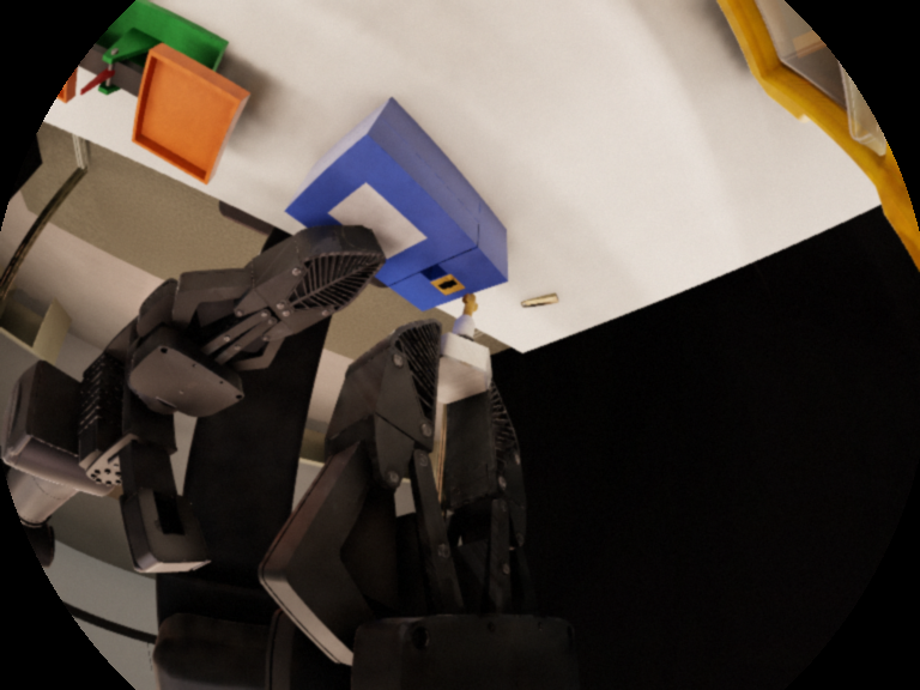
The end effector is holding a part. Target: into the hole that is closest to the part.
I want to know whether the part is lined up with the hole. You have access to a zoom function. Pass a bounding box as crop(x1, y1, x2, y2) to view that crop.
crop(420, 250, 540, 370)
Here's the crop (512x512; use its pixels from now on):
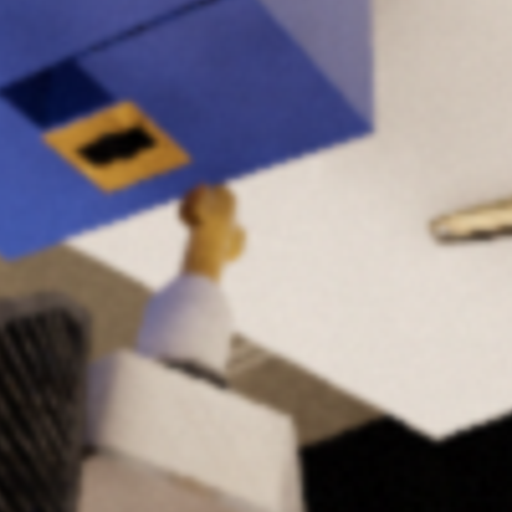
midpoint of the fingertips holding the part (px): [137, 486]
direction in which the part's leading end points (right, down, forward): [0.17, -0.70, 0.69]
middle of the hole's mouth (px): [117, 149]

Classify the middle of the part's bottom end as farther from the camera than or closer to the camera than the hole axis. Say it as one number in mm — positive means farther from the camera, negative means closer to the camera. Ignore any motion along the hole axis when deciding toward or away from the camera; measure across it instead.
-10.4

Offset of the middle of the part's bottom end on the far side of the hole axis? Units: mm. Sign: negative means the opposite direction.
-10.4

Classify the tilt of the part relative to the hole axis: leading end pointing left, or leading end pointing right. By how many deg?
right, 7.1 degrees

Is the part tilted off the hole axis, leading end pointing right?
yes
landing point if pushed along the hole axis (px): [224, 117]
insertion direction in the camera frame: [0.07, -0.89, 0.45]

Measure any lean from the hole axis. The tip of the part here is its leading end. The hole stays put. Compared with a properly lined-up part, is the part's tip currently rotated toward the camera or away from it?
The tip is rotated 17.1° away from the camera.

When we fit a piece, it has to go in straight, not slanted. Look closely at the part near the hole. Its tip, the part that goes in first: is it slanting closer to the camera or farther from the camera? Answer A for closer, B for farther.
B
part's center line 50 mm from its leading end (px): [162, 429]
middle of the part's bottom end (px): [220, 190]
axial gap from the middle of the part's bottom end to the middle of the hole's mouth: 14.1 mm
